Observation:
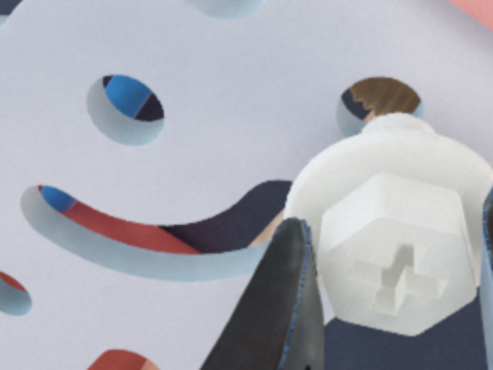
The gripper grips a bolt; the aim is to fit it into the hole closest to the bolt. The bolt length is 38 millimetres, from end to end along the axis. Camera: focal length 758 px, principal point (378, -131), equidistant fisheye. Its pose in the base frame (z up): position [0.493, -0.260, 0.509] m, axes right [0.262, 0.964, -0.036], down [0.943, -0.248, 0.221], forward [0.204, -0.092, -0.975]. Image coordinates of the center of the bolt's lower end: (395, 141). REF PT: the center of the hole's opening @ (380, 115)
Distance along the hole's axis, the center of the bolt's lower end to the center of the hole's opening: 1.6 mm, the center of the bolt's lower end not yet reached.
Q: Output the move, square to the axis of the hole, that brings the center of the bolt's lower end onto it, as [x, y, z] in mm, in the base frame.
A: [-5.1, -1.5, 0.0]
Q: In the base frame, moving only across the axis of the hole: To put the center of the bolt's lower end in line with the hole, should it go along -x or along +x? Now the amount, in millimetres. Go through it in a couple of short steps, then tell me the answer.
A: Move right ≈ -2.9 mm, along [0.29, 0.96, 0.00]
Move farther from the camera ≈ -4.4 mm, along [0.96, -0.29, 0.00]
x: -2.9 × 0.29 + -4.4 × 0.96 = -5.1 mm
Final answer: -x, 5.1 mm
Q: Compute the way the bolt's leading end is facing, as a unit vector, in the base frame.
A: [0.05, -0.03, -1.00]
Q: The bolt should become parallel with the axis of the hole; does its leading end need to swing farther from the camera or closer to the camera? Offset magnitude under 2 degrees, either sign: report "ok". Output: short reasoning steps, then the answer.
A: Leading end at (395, 141)
30 mm back along its center line: (395, 245)
If it were straight, that would be at (392, 254)
The difference has a component of 8.7 px closer to the camera
At about 5.13 px/mm, that's 8.7 / 5.13 = 1.7 mm
Its rear end leans asin(1.7 / 30) = 3° that way, so its leading end points farther from the camera
Final answer: Closer
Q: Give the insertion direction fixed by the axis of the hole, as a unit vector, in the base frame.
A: [0.00, 0.00, -1.00]
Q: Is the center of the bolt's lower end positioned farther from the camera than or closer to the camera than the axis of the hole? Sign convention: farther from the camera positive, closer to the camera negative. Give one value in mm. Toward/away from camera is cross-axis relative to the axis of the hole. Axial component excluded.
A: 4.4
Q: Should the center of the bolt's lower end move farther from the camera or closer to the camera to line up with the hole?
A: Closer
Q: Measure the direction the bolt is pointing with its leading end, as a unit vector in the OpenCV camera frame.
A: [0.02, -0.17, 0.99]
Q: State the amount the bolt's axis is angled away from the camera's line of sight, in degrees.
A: 30 degrees
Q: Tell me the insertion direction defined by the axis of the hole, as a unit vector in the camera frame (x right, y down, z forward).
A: [0.04, -0.22, 0.97]
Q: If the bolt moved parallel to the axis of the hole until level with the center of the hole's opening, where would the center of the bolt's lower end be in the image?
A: (395, 137)
